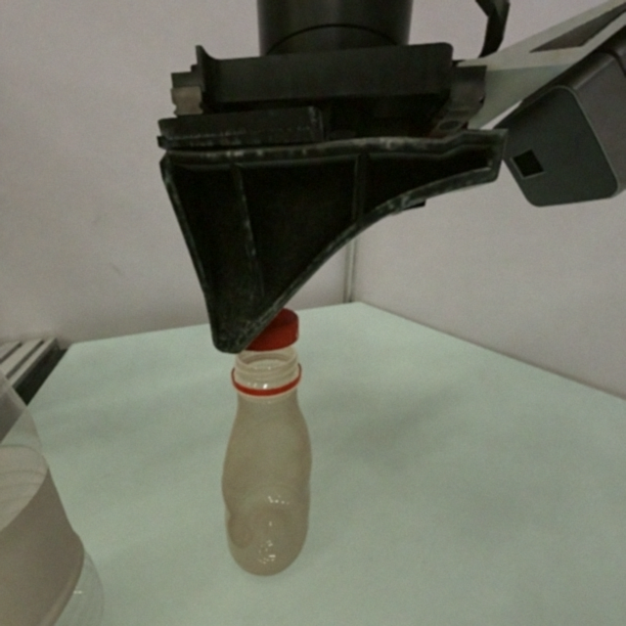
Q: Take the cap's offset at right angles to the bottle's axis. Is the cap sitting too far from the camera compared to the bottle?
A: Yes

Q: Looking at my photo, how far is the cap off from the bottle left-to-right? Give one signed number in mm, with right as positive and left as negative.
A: -1 mm

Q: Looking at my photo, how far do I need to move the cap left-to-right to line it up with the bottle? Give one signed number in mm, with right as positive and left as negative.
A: +1 mm

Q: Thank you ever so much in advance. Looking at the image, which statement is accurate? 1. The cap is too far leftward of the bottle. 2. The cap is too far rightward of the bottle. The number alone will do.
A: 1
